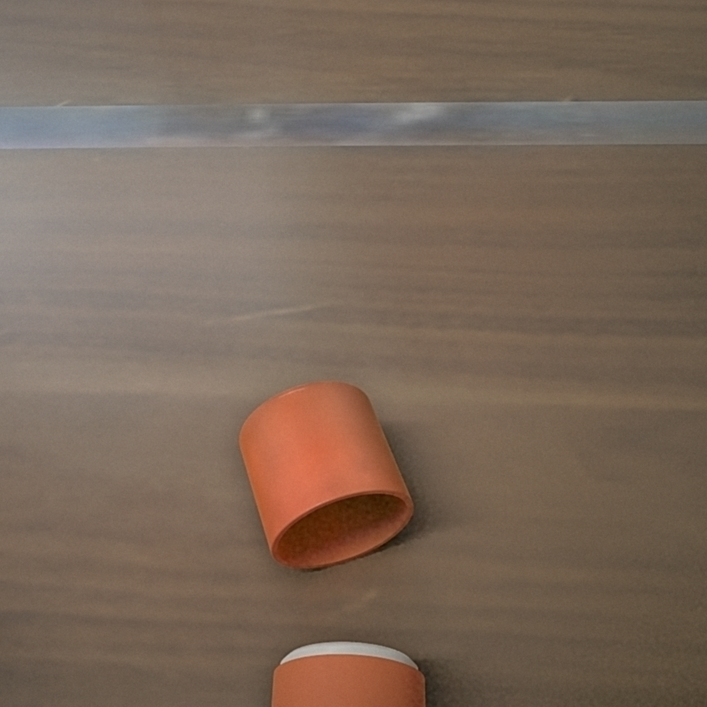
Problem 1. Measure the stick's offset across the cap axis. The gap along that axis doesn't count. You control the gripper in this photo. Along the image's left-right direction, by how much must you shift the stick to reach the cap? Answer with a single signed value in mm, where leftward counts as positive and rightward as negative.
-6.4 mm
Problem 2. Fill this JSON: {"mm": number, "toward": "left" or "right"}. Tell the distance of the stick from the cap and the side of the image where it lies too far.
{"mm": 6.4, "toward": "left"}
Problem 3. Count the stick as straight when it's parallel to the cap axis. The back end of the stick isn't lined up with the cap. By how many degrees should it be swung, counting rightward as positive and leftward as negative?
+20°
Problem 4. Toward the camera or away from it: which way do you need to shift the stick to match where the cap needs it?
Away
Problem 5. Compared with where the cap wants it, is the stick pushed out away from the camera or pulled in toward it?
Pulled in
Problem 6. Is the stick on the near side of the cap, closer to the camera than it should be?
Yes
